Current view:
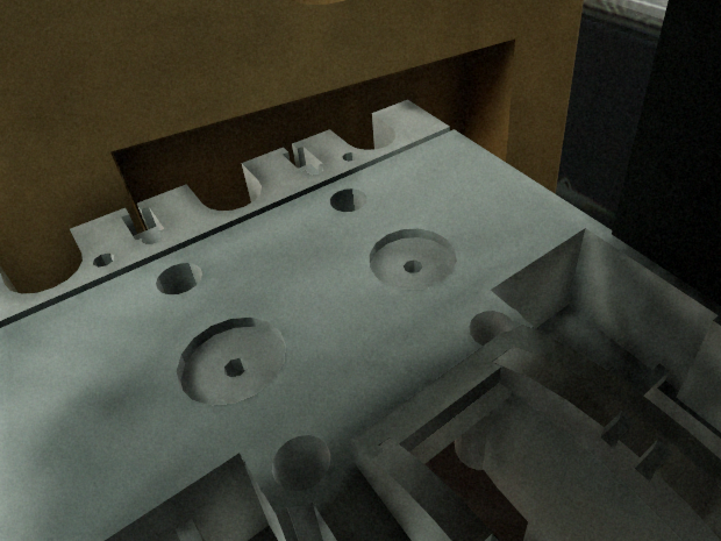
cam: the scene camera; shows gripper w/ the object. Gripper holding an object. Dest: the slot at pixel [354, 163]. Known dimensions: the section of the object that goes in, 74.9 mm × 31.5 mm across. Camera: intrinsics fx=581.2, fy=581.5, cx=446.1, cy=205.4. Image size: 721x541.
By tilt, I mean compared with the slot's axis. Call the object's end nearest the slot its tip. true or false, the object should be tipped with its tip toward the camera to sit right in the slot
false

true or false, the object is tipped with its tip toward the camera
true

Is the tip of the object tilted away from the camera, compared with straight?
No

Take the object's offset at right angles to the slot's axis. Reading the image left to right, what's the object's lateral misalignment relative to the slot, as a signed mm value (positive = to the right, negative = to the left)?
-26 mm

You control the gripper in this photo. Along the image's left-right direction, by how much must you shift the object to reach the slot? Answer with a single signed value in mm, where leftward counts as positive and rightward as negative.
-26 mm

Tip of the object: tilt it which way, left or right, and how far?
5.9° to the right
